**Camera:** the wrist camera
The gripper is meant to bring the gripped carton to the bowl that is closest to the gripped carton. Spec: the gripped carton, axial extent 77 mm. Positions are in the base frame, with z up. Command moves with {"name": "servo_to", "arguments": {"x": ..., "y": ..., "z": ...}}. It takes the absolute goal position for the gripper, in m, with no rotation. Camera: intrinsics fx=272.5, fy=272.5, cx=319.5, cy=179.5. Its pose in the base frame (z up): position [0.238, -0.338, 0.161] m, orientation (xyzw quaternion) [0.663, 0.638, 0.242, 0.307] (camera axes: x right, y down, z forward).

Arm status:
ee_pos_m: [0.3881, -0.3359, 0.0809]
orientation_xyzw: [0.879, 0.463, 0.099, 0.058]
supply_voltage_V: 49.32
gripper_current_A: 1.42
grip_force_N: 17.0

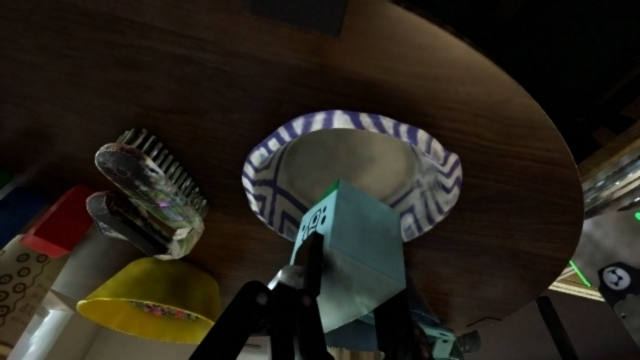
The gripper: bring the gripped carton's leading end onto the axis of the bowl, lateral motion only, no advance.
{"name": "servo_to", "arguments": {"x": 0.3814, "y": -0.3362, "z": 0.0809}}
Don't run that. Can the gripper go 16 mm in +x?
{"name": "servo_to", "arguments": {"x": 0.4041, "y": -0.3359, "z": 0.0809}}
